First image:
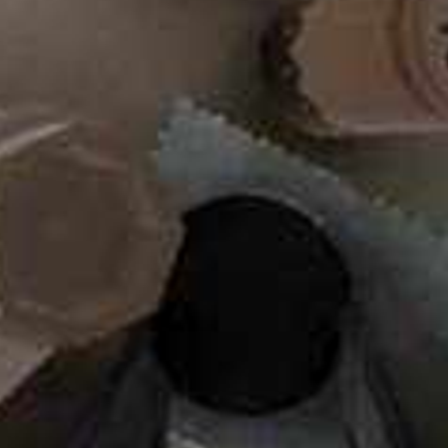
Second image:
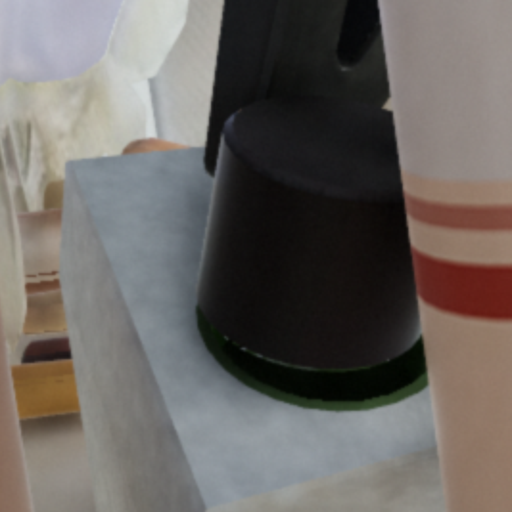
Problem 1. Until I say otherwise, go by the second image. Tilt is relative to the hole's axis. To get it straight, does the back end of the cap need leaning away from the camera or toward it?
Toward the camera

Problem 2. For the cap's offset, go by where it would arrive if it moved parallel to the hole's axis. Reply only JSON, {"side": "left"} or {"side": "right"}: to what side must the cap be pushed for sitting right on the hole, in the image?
{"side": "right"}

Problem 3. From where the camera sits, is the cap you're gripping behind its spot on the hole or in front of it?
In front

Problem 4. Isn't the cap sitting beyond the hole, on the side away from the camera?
No

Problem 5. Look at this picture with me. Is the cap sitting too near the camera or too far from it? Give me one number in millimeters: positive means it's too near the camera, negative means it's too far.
+1.6 mm
